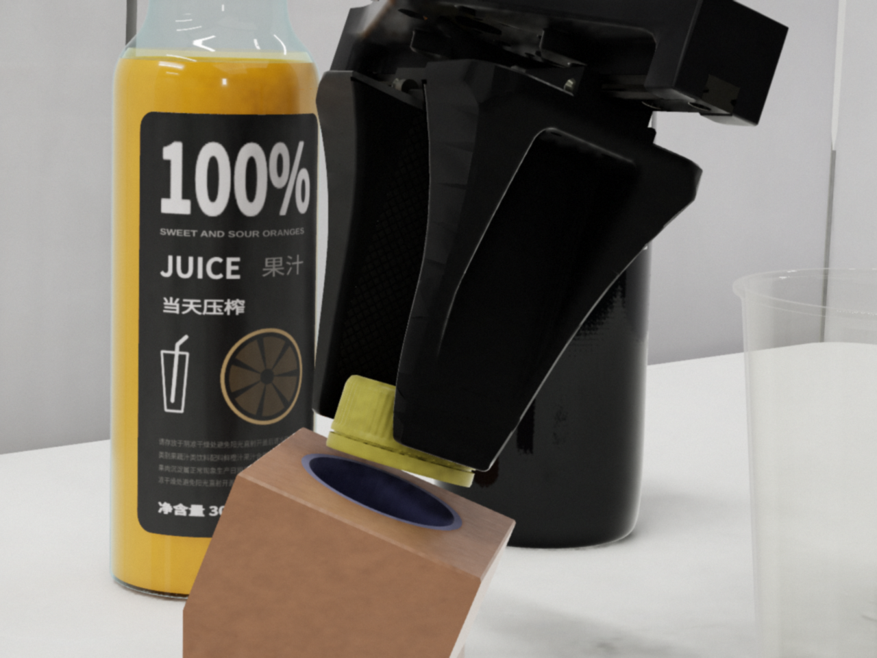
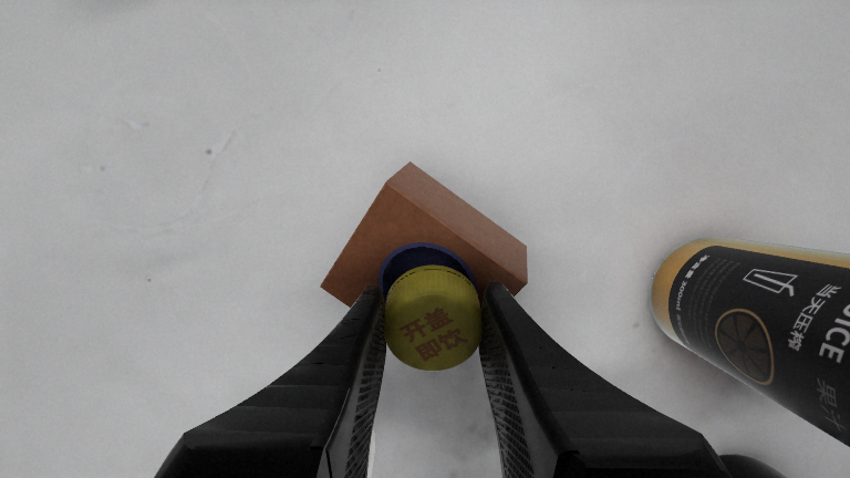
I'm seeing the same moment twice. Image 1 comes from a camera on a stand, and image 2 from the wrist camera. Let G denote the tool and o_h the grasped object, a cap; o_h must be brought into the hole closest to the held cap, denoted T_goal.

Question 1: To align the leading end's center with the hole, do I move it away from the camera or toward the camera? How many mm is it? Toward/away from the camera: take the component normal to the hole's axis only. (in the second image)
toward, 2 mm
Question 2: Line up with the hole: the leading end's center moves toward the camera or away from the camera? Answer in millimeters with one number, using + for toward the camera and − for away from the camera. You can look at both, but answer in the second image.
2
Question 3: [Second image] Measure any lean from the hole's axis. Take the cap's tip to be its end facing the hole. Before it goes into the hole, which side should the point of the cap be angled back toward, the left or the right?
It should be angled back toward the right.
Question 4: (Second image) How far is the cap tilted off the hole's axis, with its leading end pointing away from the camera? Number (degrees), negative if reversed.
4
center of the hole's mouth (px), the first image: (382, 491)
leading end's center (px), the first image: (398, 466)
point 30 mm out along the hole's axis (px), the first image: (437, 356)
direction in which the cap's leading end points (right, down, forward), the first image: [-0.28, 0.96, -0.03]
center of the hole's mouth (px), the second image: (426, 288)
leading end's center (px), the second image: (432, 305)
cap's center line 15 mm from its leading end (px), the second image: (433, 333)
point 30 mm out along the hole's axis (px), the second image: (402, 345)
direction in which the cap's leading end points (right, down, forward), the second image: [0.00, -0.40, 0.92]
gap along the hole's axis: 5 mm
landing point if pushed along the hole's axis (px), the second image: (435, 297)
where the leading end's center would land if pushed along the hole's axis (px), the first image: (388, 488)
